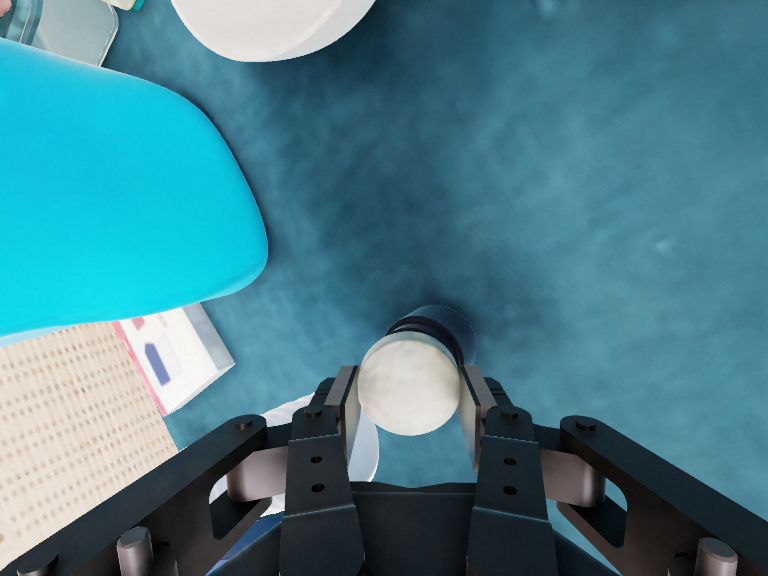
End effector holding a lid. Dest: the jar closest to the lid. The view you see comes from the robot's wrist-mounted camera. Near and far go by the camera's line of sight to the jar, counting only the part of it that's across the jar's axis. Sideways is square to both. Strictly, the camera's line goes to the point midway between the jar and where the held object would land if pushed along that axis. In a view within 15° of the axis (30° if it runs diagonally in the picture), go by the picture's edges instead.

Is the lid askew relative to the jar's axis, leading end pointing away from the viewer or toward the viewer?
Away

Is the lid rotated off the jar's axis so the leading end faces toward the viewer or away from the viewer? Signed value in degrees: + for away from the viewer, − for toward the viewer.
16

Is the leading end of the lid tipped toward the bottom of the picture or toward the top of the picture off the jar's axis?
Up

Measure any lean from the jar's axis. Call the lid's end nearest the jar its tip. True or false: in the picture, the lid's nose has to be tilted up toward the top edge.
False

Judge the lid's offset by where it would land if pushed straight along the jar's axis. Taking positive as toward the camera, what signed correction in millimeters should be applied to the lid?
-2.2 mm

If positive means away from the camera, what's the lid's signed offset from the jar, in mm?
-2.2 mm
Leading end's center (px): (408, 377)
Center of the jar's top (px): (411, 367)
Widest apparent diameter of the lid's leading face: 99 px
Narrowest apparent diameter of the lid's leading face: 90 px
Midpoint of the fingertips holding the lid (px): (408, 394)
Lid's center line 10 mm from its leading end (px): (408, 389)
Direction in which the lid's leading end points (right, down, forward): [0.05, -0.23, 0.97]
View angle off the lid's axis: 26°
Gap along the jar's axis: 9.8 mm
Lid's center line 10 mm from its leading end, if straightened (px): (397, 387)
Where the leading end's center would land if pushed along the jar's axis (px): (418, 368)
